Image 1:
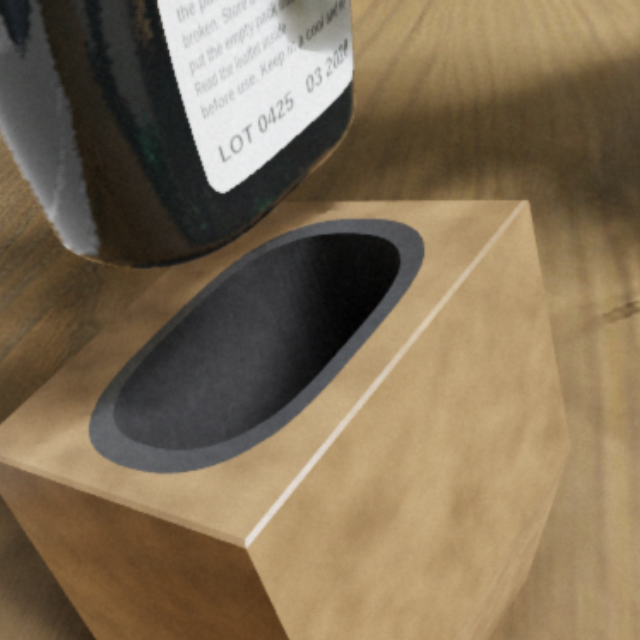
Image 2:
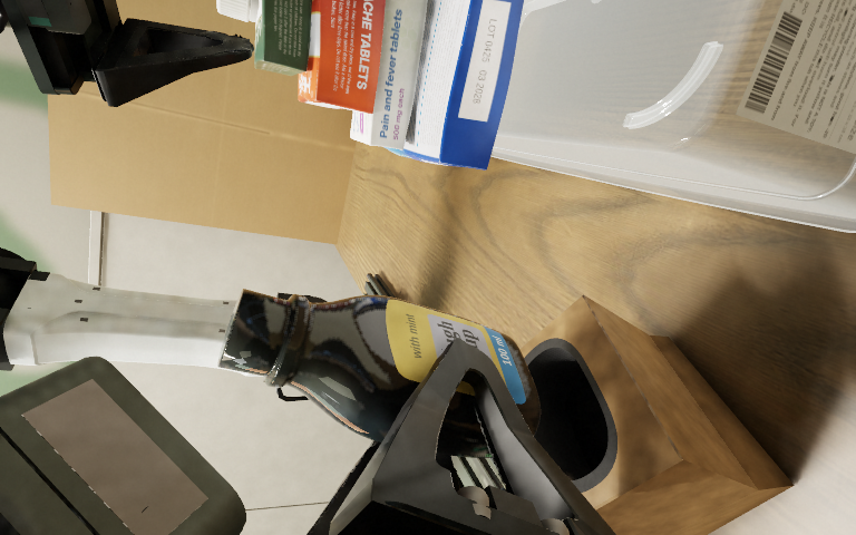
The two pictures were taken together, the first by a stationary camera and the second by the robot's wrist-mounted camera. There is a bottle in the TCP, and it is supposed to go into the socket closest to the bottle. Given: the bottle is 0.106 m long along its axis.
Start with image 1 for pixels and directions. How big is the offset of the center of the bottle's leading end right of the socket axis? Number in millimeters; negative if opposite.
1.5
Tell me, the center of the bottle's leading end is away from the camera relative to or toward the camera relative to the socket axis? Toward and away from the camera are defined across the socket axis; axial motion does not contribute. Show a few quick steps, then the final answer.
Image 1: leading end at [212, 182], socket at [257, 329]
Image 2: leading end at [508, 392], socket at [559, 408]
Let g be the gap along the axis, d the offset away from image 1's camera, and s the offset to the right in image 1
s ≈ 1.5 mm
In image 1 it looks 21.9 mm out along the axis: 0.86 g + 0.51 d = 21.9
In image 2 it looks 19.6 mm out along the axis: 0.65 g - 0.75 d - 0.08 s = 19.6
Solving: g = 27.1 mm, d = -2.8 mm
Answer: Toward
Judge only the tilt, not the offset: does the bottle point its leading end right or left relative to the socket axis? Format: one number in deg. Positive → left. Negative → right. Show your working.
Leading end at [212, 182]
20 mm back along its center line: [178, 43]
If it were straight, that would be at [160, 46]
The difference has a component of 17.2 px right
At about 7.84 px/mm, that's 17.2 / 7.84 = 2.2 mm
Its rear end leans asin(2.2 / 20) = 6° that way, so its leading end points left
Answer: 6
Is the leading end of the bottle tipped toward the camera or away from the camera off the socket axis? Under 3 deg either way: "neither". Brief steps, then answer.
If it were straight, the bottle would be seen about 69° from end-on
It's seen about 64° from end-on
Its rear end leans 69 - 64 = 5° toward the camera, so its leading end points away from the camera
Answer: Away
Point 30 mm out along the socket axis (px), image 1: [193, 162]
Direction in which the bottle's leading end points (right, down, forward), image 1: [0.27, 0.74, 0.62]
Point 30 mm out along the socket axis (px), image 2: [509, 387]
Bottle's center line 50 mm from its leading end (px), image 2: [396, 366]
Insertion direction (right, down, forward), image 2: [0.78, 0.41, 0.47]
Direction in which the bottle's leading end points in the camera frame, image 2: [0.86, 0.30, 0.42]
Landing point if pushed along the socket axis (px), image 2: [553, 410]
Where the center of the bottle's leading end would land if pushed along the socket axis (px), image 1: [270, 334]
